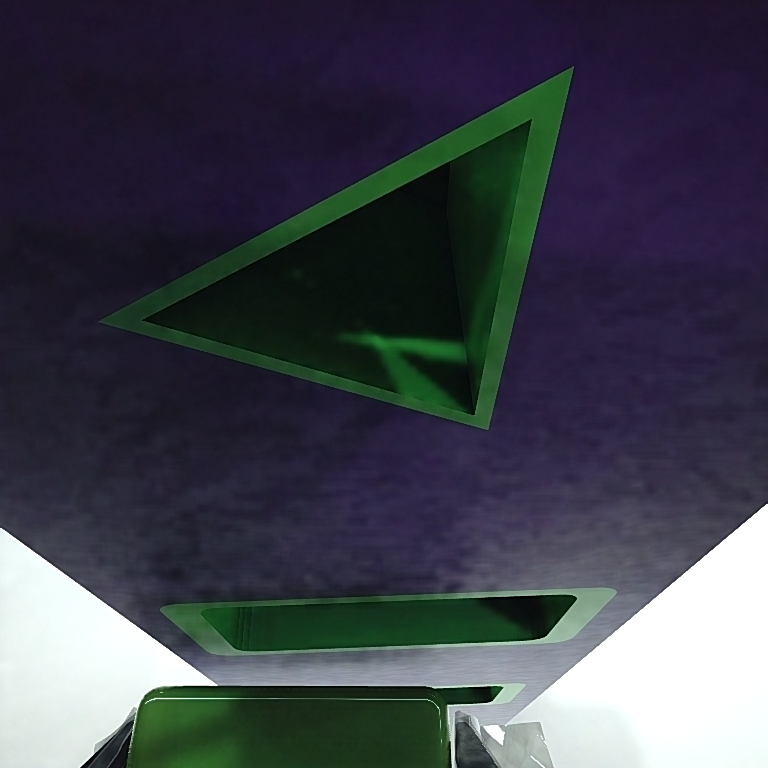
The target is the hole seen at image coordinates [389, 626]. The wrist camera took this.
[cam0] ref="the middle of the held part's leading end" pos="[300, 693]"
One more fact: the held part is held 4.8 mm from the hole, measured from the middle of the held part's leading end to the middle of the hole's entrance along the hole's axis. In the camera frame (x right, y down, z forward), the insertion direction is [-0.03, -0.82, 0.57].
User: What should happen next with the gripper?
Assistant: Twist the held part 3° counterclockwise, as seen from its back end. Move the held part 13 mm right and 21 mm to the near side. Then slide it straight in.
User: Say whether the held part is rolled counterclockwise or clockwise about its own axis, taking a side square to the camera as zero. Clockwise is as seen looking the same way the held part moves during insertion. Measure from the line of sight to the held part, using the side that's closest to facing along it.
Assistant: Counterclockwise
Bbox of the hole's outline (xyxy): [195, 593, 581, 652]
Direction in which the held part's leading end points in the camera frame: [0.00, -0.83, 0.55]
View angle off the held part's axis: 83°
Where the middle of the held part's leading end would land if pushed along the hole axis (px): [301, 660]
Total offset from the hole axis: 24 mm
